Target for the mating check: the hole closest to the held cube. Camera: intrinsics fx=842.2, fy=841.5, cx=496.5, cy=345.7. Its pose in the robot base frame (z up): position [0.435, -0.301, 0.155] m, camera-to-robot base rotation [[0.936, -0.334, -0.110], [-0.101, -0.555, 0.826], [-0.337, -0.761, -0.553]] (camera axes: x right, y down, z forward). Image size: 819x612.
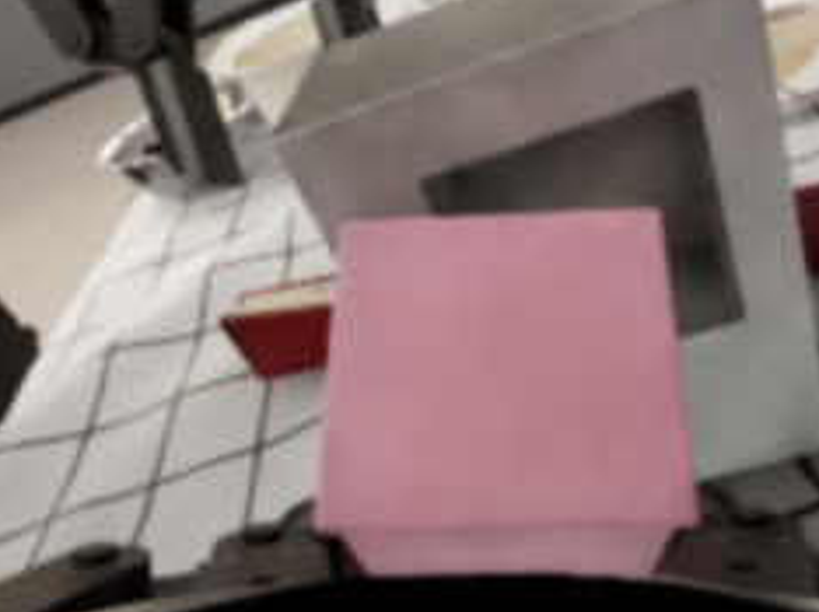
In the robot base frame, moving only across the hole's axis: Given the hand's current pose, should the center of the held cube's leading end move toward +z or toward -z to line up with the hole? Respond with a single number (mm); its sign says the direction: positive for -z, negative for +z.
6
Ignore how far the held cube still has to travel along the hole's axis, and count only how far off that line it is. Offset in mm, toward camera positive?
3 mm
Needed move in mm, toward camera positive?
-3 mm
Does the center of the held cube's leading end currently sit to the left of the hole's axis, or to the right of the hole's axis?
left
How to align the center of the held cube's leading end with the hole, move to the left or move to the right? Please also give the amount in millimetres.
17 mm right
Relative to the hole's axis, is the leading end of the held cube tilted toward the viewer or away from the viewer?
toward
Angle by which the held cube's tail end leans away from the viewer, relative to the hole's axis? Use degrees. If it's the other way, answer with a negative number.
26
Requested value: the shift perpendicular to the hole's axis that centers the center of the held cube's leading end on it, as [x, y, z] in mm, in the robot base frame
[16.4, -1.6, -6.2]
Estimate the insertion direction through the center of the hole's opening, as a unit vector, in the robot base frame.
[0.10, 0.99, 0.00]
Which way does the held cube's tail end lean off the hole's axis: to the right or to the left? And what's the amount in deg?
3° left
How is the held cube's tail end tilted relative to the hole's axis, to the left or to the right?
left
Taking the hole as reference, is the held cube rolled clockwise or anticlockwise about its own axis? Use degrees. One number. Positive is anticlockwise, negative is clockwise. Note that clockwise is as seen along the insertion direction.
-17
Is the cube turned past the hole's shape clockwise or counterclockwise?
clockwise
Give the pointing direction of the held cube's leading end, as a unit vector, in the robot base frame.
[0.23, 0.88, 0.42]
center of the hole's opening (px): (591, 253)
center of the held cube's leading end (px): (503, 293)
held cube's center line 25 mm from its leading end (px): (507, 420)
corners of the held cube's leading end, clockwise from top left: (338, 215), (661, 203), (628, 352), (387, 360)
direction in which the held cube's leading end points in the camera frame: [-0.02, -0.88, 0.47]
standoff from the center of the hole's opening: 15 mm
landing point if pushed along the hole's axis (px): (502, 252)
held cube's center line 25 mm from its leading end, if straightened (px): (506, 378)
